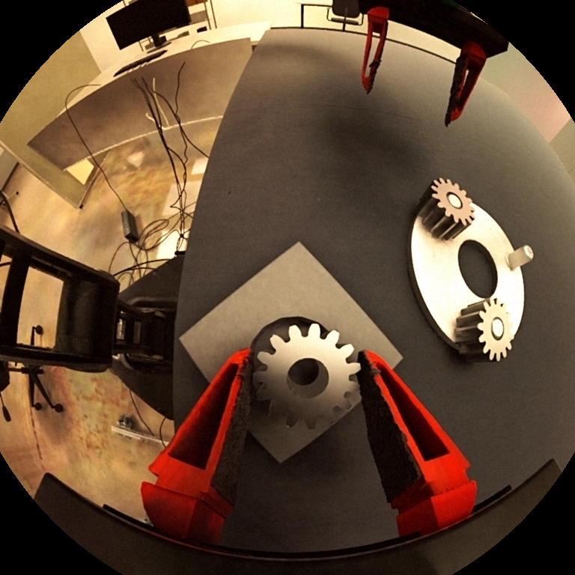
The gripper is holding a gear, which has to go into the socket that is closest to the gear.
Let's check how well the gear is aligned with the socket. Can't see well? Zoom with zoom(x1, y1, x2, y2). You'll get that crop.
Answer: zoom(240, 260, 430, 450)
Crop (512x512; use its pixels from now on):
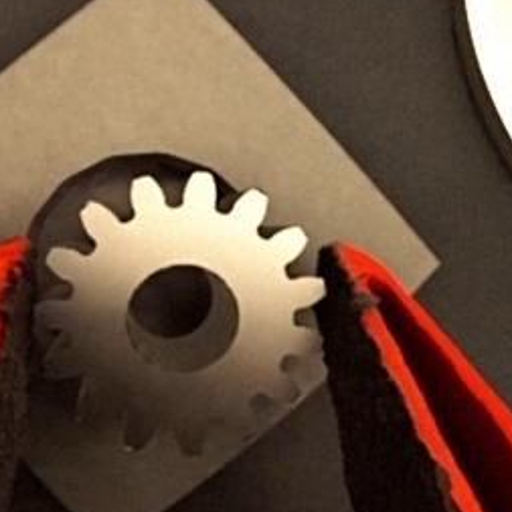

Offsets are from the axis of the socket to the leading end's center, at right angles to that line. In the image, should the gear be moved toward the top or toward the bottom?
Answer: Top

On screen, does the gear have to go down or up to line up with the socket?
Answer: Up

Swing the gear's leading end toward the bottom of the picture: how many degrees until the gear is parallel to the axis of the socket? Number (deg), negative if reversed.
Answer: 2

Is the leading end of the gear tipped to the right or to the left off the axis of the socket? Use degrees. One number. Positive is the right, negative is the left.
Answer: -1

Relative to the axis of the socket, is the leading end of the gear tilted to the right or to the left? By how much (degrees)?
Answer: 1 degree left
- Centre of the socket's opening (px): (145, 278)
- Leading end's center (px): (170, 297)
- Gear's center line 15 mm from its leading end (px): (177, 308)
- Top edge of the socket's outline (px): (145, 151)
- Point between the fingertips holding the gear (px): (175, 281)
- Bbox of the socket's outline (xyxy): [20, 152, 272, 400]
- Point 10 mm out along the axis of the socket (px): (146, 281)
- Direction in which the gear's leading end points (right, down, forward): [0.00, 0.24, 0.97]
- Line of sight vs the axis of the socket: 4 degrees

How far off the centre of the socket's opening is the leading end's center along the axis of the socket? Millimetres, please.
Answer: Can't tell exactly when looking along the axis: probably 0 to 5 mm. A look from the side would settle it.
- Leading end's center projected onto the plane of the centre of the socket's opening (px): (169, 296)
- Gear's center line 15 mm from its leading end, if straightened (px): (174, 305)
